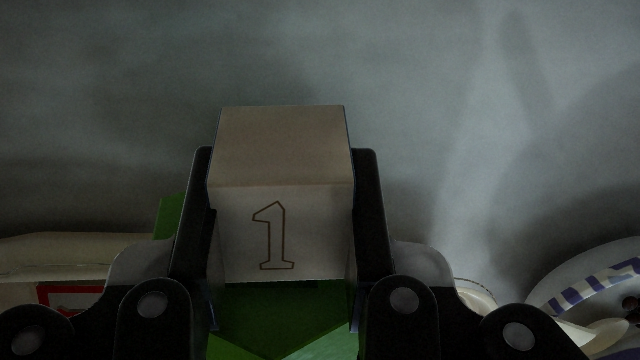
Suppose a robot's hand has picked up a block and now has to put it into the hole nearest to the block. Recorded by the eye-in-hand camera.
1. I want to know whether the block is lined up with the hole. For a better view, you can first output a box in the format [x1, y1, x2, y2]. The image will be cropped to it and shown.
[130, 0, 490, 360]
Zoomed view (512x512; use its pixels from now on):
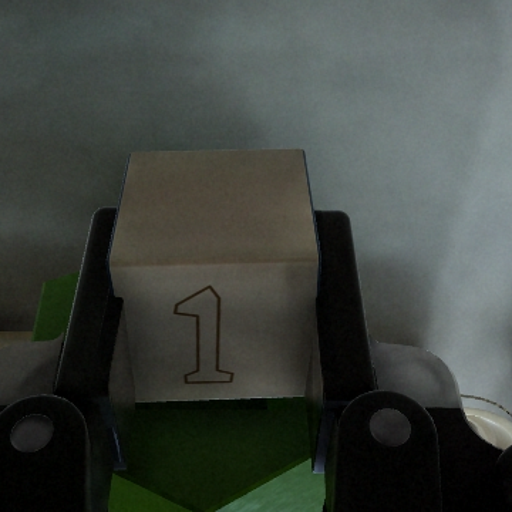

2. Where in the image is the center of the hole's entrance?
[198, 345]

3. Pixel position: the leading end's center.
[223, 336]

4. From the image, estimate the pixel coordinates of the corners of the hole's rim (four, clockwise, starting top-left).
[120, 290], [269, 293], [287, 409], [110, 409]

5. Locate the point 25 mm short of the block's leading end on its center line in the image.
[216, 223]

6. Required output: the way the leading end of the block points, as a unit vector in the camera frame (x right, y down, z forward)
[0.00, 0.78, 0.63]

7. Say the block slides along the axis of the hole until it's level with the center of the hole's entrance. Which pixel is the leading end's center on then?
[219, 372]

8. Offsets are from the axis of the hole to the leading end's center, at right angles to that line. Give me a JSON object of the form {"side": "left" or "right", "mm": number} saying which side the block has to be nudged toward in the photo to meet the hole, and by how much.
{"side": "left", "mm": 4.4}

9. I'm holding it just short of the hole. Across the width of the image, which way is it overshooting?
To the right.

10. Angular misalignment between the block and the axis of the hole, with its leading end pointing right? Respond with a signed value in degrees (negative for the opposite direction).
+7.0

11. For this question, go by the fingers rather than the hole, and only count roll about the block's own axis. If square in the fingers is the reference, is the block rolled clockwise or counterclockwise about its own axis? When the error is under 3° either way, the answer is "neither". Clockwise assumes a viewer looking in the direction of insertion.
neither

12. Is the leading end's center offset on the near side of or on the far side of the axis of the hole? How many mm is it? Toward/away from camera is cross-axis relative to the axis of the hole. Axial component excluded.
Near side, 6.5 mm

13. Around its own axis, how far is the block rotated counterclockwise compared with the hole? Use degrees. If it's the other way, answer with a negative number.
-3.4

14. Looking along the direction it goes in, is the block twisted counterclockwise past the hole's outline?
No.

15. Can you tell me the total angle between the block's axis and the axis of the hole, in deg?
7.0°
